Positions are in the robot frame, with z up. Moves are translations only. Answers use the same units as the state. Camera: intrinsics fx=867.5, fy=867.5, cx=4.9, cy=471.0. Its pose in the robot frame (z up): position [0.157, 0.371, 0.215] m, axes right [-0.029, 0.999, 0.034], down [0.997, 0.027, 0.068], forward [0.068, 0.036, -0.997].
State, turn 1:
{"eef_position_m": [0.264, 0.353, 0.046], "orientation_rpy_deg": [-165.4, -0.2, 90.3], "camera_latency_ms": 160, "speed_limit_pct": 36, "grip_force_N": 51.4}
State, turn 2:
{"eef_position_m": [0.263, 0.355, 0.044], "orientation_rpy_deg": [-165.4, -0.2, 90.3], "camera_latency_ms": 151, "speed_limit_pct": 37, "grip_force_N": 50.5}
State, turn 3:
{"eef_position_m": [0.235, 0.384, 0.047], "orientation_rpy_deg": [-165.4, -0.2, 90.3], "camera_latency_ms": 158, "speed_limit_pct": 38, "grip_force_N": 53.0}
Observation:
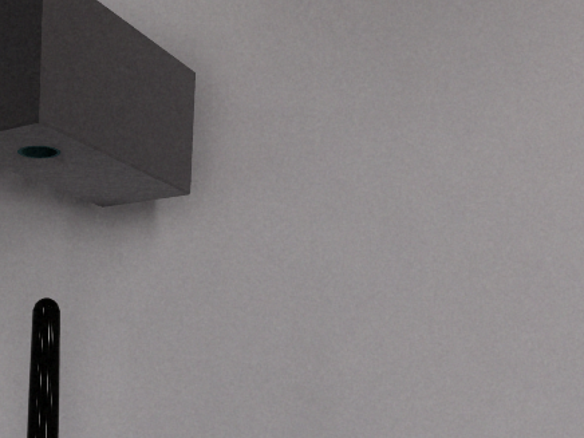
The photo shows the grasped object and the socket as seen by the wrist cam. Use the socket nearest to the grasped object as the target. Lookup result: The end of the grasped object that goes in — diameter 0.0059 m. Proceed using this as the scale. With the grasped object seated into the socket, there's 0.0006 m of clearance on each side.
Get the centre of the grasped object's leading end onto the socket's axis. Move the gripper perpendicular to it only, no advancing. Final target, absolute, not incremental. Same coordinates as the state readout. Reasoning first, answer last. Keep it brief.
Now at [0.235, 0.384, 0.047]
Move by [0.000, -0.003, 0.002]
x: 0.235 + 0.000 = 0.235
y: 0.384 - 0.003 = 0.381
z: 0.047 + 0.002 = 0.049
Answer: [0.235, 0.381, 0.049]

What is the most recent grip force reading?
53.0 N
